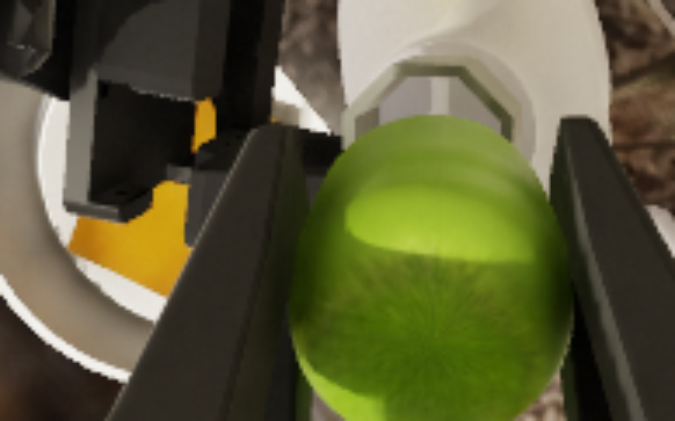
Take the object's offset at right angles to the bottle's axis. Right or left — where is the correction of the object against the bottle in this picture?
Left
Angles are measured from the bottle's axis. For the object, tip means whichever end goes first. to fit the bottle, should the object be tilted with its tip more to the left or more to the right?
right
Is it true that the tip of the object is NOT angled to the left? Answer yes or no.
no
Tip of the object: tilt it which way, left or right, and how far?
11° to the right
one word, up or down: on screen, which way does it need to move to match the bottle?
up
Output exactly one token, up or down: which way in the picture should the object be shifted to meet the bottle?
up
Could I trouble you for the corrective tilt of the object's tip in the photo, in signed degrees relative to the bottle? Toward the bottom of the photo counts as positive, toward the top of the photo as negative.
+4°
